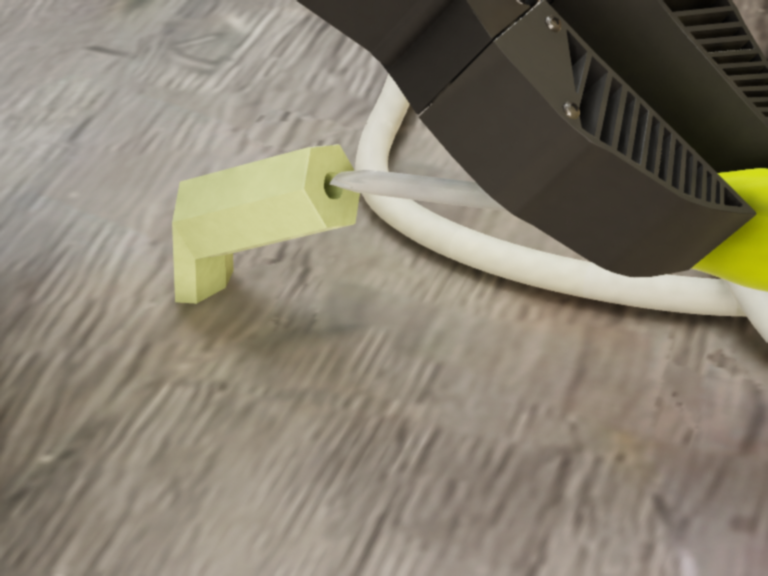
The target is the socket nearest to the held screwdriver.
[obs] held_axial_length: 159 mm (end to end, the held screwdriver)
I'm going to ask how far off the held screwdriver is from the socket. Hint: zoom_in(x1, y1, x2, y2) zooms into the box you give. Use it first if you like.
zoom_in(270, 110, 430, 270)
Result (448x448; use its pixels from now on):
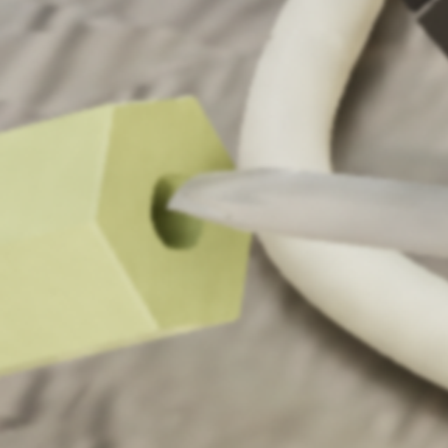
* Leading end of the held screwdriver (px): [182, 190]
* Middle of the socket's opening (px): [177, 211]
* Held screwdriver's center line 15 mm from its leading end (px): [338, 209]
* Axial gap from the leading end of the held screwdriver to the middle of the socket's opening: 1.2 mm
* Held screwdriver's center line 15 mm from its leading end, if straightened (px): [323, 154]
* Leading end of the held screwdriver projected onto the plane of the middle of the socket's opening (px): [171, 193]
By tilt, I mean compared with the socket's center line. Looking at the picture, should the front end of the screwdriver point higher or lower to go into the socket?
lower
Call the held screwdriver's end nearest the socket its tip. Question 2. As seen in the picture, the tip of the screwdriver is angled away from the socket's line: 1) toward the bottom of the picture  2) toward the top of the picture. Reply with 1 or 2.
2
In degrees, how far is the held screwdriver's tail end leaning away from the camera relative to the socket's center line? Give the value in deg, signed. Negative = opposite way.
5.1
